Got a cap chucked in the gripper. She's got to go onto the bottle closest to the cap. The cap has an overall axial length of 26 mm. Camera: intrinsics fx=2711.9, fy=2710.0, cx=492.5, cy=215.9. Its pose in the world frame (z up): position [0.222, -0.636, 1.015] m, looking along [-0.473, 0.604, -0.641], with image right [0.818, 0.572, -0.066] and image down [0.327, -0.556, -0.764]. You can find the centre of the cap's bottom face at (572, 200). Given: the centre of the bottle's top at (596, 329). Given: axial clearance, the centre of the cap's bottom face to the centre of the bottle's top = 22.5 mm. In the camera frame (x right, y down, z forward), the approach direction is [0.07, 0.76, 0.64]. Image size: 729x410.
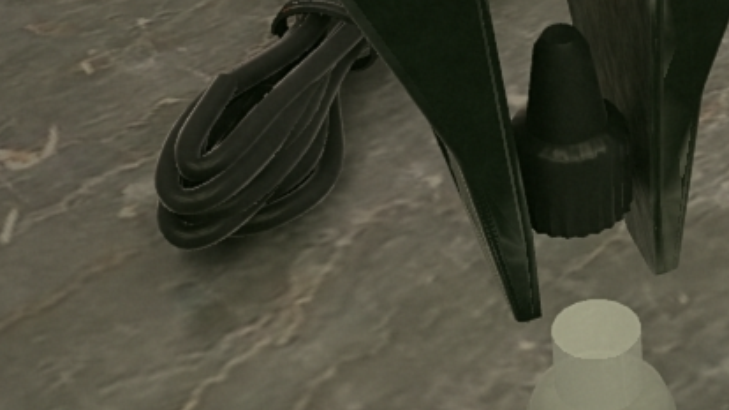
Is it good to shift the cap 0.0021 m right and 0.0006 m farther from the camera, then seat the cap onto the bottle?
Yes. It's already straight, so go ahead.
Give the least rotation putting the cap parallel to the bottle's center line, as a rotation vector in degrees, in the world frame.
[0, 1, 0]
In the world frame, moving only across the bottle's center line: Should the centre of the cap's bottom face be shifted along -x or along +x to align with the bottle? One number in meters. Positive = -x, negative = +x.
-0.0013
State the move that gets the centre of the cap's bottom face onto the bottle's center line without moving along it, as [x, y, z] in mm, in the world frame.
[1.3, 1.7, 0.0]
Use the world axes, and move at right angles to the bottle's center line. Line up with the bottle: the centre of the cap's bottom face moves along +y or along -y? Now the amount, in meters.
+y, 0.0017 m
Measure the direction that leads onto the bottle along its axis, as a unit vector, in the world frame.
[0.00, 0.00, -1.00]
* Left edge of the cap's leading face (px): (511, 204)
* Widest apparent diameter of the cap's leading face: 122 px
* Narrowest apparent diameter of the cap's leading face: 76 px
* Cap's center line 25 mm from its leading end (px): (560, 37)
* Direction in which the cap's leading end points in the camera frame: [0.07, 0.77, 0.63]
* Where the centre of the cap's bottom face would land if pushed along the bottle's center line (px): (580, 333)
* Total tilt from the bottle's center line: 0.9 degrees
